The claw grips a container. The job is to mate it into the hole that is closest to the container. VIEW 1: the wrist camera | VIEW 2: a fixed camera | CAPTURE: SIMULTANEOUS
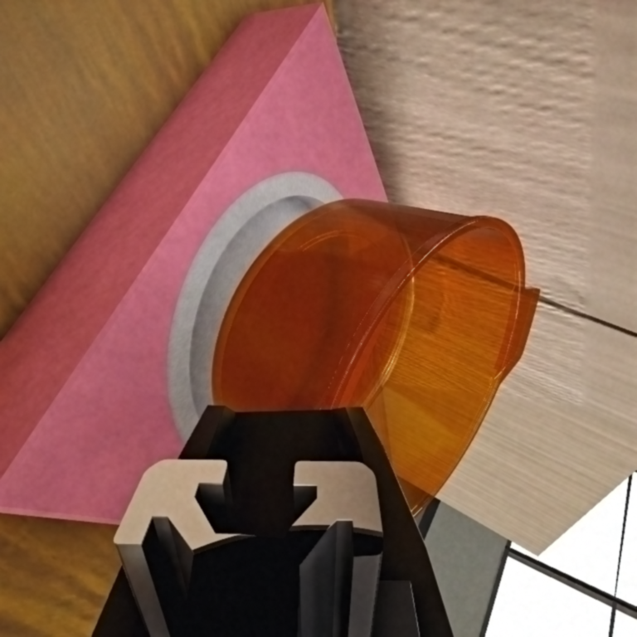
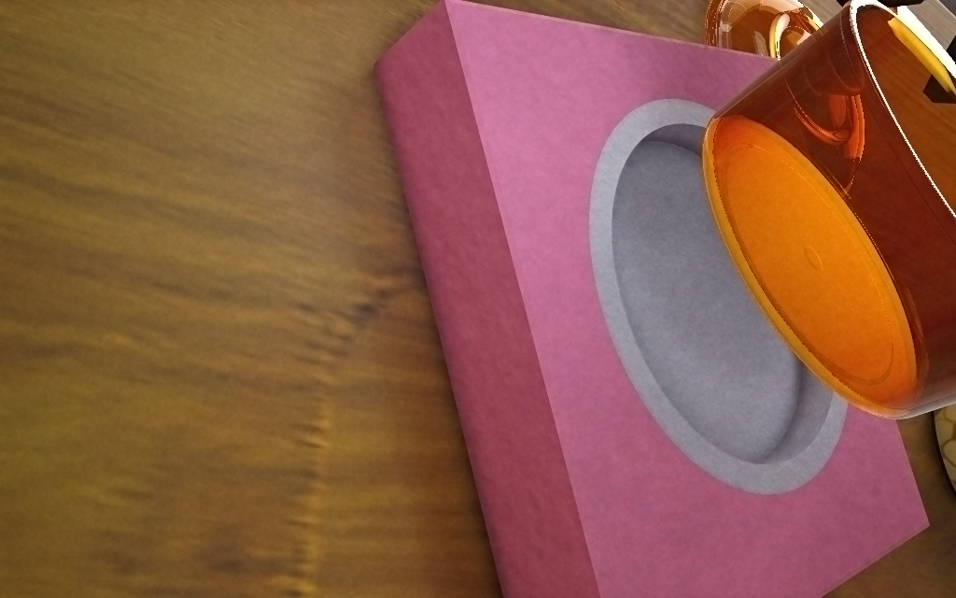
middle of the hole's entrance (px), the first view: [291, 328]
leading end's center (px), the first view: [326, 336]
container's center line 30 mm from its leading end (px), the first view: [410, 380]
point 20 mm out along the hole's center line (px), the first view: [344, 345]
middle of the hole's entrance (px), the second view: [736, 286]
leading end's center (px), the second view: [811, 258]
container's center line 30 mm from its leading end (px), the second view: [937, 189]
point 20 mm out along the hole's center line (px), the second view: [811, 261]
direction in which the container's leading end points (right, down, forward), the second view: [-0.62, 0.45, 0.64]
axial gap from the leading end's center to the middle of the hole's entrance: 16.8 mm
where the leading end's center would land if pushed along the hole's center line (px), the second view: [749, 279]
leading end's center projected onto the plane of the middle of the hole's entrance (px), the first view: [281, 323]
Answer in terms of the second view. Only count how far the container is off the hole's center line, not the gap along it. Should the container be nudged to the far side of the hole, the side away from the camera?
No
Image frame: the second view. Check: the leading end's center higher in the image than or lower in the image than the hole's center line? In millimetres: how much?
higher, 0.6 mm
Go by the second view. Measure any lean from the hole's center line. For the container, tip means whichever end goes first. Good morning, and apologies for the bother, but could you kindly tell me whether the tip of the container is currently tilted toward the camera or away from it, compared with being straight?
Toward
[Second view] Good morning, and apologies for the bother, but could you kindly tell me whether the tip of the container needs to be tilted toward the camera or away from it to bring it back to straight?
Away
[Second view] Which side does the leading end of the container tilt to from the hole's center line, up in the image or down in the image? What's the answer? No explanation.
down
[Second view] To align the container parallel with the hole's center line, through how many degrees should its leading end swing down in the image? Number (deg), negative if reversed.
-10
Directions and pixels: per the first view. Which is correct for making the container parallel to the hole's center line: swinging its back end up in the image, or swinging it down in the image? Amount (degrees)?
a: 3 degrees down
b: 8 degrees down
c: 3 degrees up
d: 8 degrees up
d
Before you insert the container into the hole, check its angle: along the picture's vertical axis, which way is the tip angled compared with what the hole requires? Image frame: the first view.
Up
